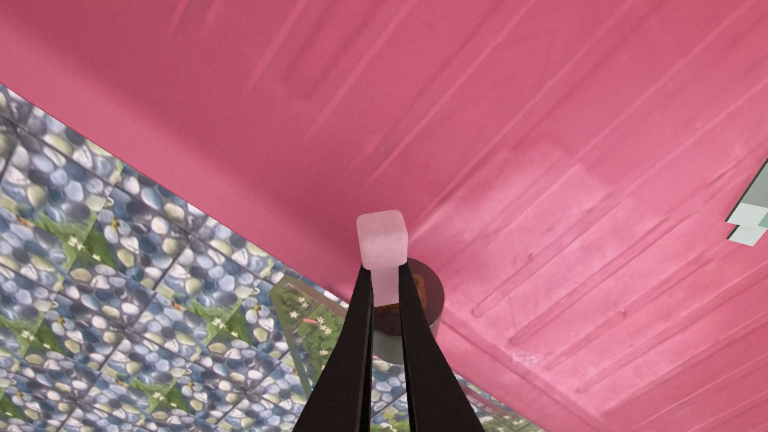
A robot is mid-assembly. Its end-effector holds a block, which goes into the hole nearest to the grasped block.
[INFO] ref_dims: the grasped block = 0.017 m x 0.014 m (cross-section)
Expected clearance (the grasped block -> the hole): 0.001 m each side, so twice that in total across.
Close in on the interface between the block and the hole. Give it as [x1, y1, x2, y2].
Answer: [290, 190, 440, 340]
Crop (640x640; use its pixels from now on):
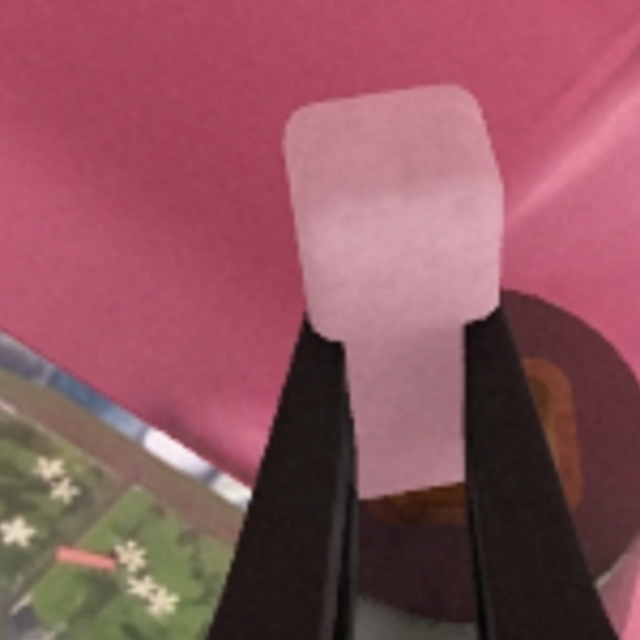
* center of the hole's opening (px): x=469, y=438
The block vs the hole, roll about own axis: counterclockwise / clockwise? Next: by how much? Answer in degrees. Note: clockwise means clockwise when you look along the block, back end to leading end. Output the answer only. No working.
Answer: counterclockwise, 9 degrees
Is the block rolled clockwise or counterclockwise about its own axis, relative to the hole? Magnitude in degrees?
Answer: counterclockwise, 9 degrees
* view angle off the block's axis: 28 degrees
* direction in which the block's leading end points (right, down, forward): [0.03, 0.67, 0.74]
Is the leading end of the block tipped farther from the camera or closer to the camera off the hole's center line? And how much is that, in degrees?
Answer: 0 degrees
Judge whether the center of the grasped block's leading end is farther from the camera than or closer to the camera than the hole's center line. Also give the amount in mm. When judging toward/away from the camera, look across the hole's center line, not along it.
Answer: closer, 1 mm
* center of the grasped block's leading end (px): x=407, y=440
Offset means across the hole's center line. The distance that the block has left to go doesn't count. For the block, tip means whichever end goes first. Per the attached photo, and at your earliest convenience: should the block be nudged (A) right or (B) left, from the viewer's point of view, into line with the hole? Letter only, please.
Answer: A
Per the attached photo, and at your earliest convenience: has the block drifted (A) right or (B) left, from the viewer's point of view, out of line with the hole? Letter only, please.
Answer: B
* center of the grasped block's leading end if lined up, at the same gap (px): x=469, y=433
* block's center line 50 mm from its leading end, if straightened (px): x=387, y=137
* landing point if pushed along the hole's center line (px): x=407, y=445
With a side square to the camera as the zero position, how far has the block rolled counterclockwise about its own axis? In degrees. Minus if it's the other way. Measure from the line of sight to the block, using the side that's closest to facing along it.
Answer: 7
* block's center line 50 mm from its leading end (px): x=389, y=141
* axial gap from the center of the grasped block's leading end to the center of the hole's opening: 1 mm
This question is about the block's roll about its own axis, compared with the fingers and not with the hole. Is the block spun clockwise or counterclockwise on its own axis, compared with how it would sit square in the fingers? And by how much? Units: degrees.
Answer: counterclockwise, 9 degrees
